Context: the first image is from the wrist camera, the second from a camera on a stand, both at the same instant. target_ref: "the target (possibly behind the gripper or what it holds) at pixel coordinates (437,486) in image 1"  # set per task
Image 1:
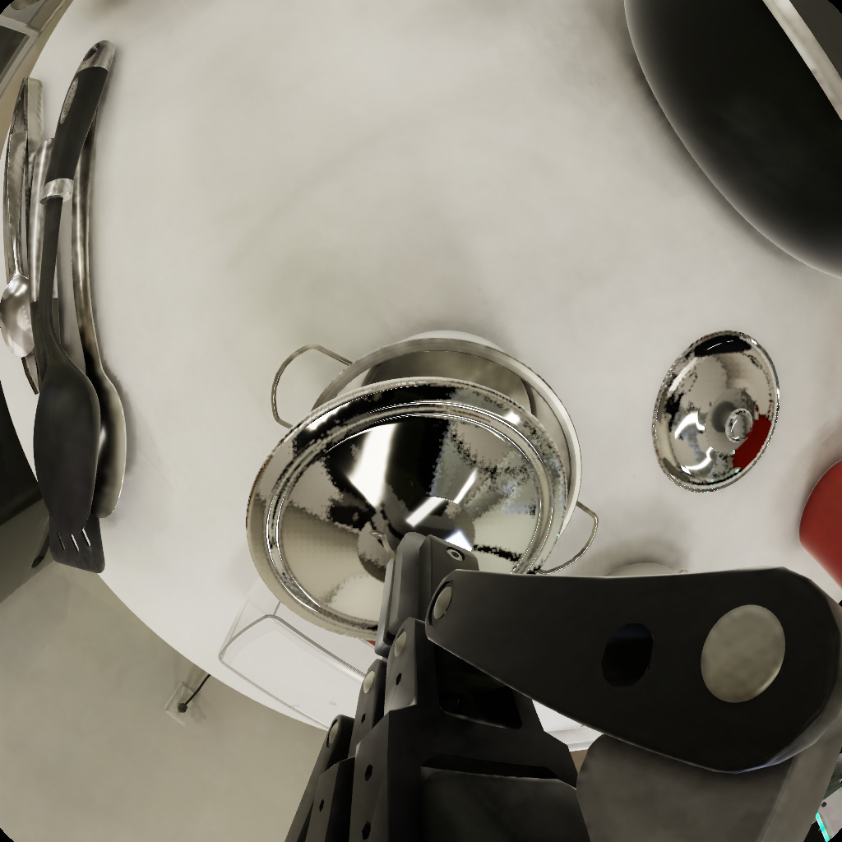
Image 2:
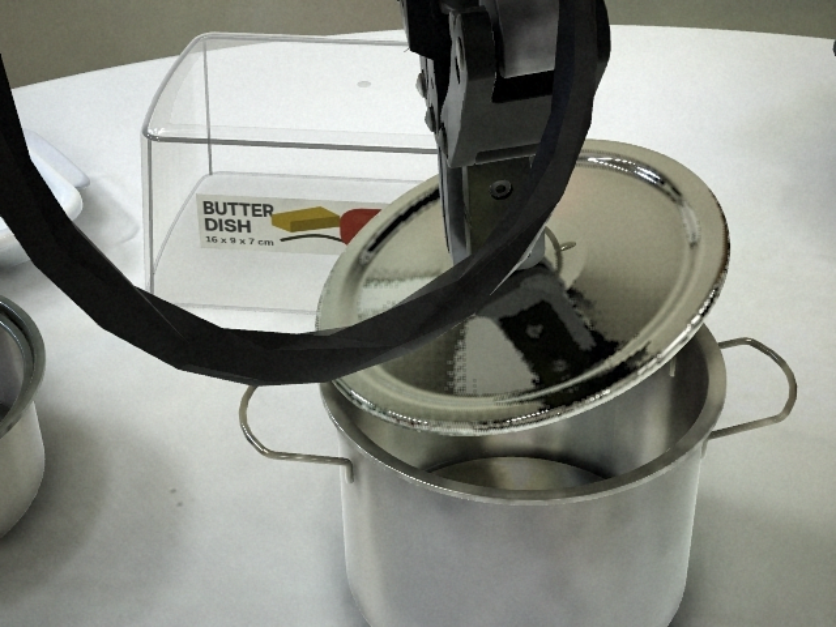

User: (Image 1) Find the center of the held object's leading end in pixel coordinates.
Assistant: (415, 537)
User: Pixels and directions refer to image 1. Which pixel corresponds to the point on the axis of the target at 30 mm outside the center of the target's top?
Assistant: (431, 537)
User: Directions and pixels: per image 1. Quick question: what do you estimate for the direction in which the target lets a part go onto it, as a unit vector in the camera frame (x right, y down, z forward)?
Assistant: [0.09, -0.31, 0.95]
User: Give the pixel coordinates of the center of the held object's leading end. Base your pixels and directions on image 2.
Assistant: (516, 276)
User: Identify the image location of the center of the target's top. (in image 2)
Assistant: (520, 361)
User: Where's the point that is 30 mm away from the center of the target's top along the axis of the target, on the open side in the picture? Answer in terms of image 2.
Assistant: (523, 256)
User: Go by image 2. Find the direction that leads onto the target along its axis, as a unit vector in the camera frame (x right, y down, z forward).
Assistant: [0.02, 0.81, 0.58]
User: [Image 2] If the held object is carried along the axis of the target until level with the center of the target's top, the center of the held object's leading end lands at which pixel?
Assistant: (515, 334)
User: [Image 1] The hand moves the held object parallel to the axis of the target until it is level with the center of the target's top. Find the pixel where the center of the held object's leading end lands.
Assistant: (420, 509)
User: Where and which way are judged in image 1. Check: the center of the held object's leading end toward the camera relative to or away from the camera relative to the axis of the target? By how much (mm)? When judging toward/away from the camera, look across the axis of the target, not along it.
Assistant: Away, 9.8 mm
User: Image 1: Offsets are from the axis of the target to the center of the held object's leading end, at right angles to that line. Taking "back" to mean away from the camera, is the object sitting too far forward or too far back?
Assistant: too far back
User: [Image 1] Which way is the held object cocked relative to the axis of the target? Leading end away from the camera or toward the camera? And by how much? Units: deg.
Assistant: Toward, 3°
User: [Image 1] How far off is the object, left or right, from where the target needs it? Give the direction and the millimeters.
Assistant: 4.5 mm left
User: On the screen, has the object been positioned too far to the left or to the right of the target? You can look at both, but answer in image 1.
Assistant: It has been positioned too far to the left.
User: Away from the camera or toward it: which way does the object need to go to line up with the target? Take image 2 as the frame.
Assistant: toward
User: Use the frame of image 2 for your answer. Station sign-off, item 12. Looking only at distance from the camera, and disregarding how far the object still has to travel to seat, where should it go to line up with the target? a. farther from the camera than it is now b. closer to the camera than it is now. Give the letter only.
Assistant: b
